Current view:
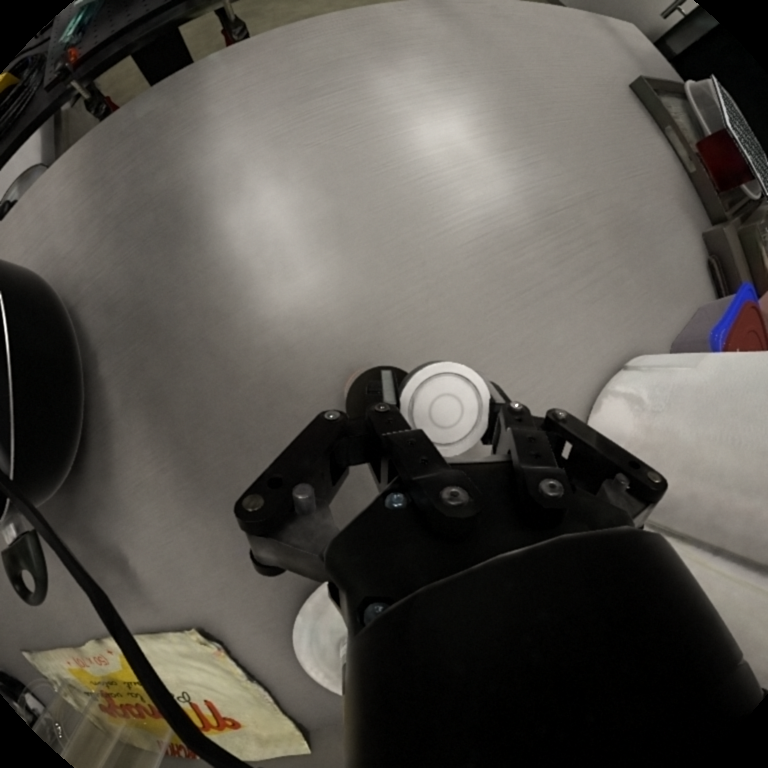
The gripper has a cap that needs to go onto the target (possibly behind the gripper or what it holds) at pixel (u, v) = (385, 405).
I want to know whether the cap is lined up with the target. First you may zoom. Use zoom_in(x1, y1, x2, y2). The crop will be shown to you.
zoom_in(260, 210, 550, 500)
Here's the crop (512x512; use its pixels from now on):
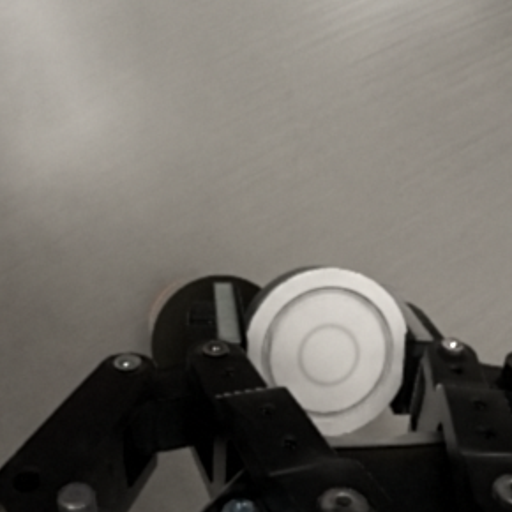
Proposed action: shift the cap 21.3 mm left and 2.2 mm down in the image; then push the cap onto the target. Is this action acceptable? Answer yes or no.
No. Tilt the cap's tail end 3° right and 5° up in the image, pivoting on its leading end. Then make that move, and slide it straight on.
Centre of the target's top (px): [221, 345]
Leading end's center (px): [316, 345]
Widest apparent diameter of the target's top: 141 px
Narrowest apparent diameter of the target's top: 137 px
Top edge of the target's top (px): [221, 274]
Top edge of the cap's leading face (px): [318, 265]
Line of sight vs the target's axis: 9°
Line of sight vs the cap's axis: 17°
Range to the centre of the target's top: 17.2 cm
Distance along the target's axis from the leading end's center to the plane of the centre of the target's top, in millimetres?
Hard to tell when looking along the axis: roughly 8 to 27 mm. A look from the side would settle it.
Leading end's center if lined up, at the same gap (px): [233, 355]
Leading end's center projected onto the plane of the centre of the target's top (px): [293, 336]
